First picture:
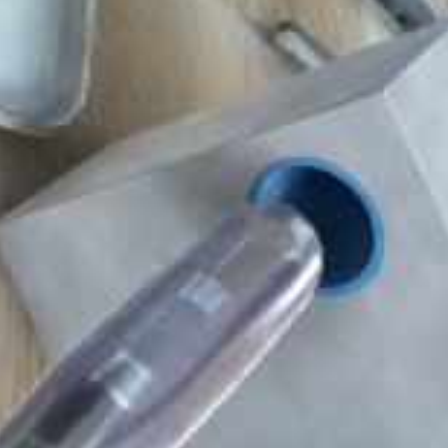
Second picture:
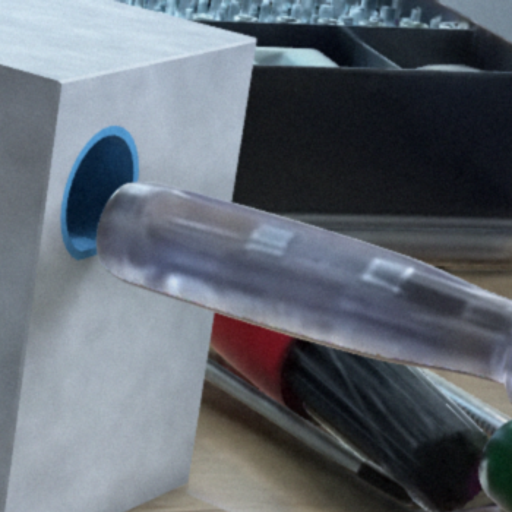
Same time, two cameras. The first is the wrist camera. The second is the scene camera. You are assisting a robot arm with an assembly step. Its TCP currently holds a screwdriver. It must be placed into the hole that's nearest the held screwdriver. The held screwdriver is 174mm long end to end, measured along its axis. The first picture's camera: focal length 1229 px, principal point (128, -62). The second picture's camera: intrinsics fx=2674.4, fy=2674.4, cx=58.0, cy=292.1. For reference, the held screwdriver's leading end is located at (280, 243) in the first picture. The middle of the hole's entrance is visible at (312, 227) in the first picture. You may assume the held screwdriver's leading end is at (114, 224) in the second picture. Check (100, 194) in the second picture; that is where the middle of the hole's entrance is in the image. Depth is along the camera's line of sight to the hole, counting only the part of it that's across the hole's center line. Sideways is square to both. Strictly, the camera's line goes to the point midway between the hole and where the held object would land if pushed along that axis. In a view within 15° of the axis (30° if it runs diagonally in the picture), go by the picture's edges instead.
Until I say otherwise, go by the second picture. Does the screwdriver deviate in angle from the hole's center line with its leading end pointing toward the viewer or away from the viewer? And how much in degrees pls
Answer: 1° away
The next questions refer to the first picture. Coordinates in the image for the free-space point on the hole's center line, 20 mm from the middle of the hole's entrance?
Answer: (255, 286)
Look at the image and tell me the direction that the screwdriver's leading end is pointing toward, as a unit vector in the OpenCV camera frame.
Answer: [0.52, -0.20, 0.83]
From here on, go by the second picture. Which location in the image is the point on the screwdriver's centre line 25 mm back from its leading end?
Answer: (247, 265)
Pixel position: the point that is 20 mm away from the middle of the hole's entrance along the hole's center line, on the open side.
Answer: (205, 226)
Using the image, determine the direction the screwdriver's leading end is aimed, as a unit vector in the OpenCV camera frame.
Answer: [-0.81, -0.26, 0.52]
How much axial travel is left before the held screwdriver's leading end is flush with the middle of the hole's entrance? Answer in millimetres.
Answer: 3.5 mm
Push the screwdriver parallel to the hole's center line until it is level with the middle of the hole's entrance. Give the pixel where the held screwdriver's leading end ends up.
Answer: (96, 219)
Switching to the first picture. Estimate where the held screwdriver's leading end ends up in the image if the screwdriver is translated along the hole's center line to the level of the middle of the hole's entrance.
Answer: (289, 233)
